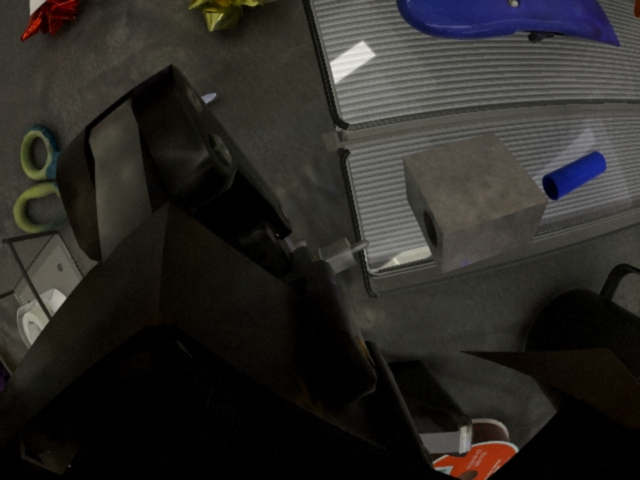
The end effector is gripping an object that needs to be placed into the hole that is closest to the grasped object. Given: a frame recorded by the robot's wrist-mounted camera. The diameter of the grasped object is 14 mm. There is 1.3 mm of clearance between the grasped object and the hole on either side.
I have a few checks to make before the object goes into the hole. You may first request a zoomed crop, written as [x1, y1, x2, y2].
[250, 100, 450, 300]
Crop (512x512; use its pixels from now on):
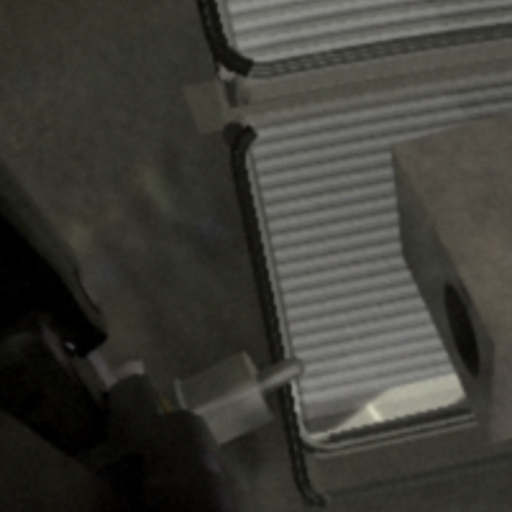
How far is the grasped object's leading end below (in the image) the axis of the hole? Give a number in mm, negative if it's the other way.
-2.5
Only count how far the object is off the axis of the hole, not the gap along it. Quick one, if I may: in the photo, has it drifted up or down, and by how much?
Up, 2.5 mm
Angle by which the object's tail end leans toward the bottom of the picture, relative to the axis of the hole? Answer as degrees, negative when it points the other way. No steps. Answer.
9
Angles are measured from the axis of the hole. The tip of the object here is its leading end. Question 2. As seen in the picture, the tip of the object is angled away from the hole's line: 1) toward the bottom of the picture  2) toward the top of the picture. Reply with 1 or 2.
2
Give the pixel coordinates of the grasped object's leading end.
(304, 362)
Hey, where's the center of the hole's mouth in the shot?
(461, 330)
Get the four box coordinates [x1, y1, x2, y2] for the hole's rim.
[444, 282, 479, 376]
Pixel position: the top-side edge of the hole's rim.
(446, 283)
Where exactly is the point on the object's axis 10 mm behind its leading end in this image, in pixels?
(250, 389)
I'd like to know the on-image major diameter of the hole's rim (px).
98 px
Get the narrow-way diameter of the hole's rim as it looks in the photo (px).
21 px
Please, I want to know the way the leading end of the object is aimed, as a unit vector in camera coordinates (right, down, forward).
[0.88, -0.44, -0.18]
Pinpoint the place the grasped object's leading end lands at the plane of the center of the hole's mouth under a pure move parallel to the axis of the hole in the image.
(460, 314)
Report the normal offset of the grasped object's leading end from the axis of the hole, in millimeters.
3.9 mm
